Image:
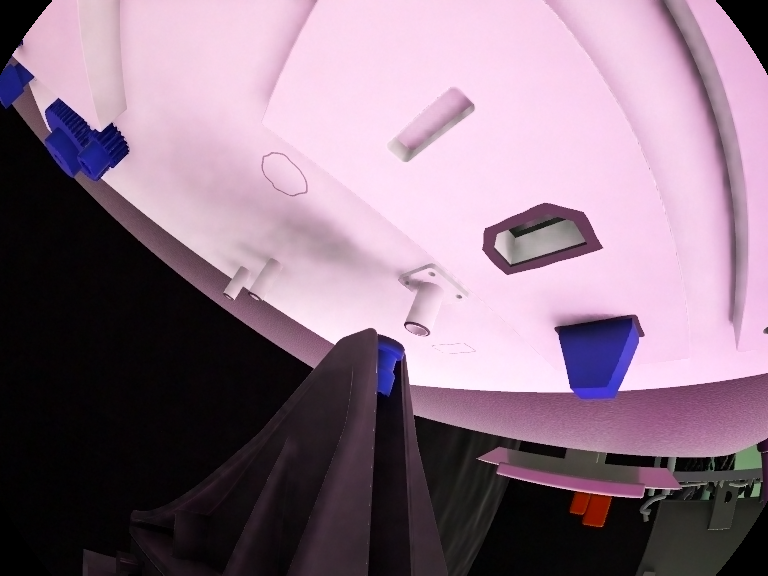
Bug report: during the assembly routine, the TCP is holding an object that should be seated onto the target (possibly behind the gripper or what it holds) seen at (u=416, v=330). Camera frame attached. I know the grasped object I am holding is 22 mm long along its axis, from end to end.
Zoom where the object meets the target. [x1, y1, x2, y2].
[310, 250, 450, 390]
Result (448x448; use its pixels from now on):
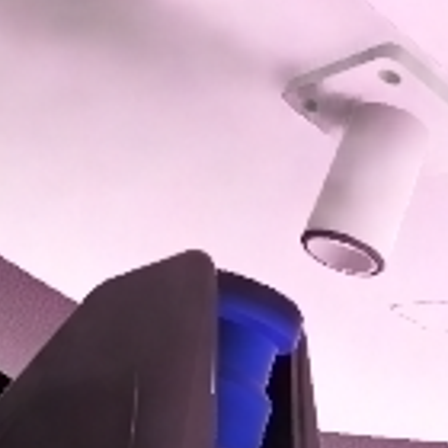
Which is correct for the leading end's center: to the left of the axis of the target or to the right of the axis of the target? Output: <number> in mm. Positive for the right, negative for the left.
-7.8
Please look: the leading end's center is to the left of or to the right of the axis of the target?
left
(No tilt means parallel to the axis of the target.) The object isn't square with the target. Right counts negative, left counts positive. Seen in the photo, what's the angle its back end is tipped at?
-5°
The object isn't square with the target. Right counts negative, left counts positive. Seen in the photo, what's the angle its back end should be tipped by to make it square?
5°
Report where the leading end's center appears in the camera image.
(232, 295)
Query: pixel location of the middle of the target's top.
(341, 257)
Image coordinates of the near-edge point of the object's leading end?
(238, 271)
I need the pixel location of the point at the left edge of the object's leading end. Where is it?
(160, 272)
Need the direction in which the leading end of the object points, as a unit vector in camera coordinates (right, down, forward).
[0.29, -0.84, 0.46]
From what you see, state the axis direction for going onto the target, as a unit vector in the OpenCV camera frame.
[0.38, -0.81, 0.44]
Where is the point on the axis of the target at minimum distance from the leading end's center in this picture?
(312, 329)
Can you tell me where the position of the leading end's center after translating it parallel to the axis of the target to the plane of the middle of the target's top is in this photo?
(263, 224)
